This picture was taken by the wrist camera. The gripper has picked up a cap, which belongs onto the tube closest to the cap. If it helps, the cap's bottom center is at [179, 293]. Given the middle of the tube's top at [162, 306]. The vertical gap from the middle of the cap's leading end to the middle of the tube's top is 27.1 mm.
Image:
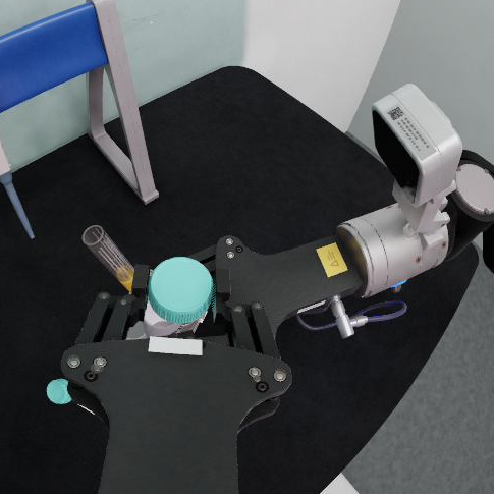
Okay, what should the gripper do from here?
Tilt the cap's tail end 3° to the near side, pivoting on its bottom. Move the cap 9.8 mm left and 0.6 mm to the far side. Then push it straight on.
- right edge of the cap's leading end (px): [211, 295]
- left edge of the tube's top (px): [138, 305]
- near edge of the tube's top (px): [160, 328]
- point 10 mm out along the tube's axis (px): [162, 301]
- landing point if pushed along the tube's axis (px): [178, 308]
